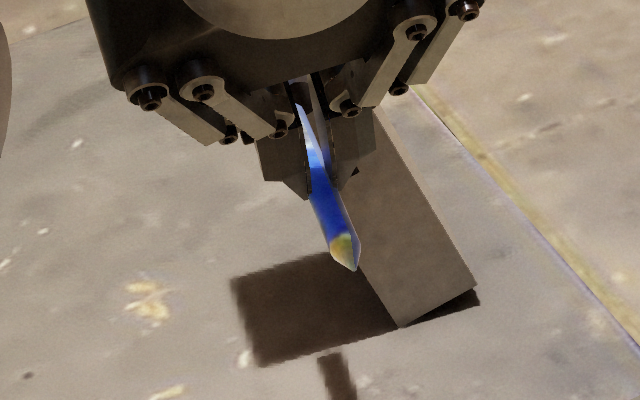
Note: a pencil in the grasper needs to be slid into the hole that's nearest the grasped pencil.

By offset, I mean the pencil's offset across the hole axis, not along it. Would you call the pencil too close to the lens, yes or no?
No

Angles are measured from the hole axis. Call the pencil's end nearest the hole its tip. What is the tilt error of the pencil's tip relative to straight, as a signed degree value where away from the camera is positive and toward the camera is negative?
+5°
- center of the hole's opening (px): [298, 99]
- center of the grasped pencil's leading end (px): [290, 115]
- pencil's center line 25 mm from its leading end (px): [306, 154]
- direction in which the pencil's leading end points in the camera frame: [-0.19, -0.47, 0.86]
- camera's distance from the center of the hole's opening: 73.2 cm
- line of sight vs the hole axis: 33°
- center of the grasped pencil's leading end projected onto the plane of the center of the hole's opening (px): [289, 111]
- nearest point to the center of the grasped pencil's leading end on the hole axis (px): [299, 103]
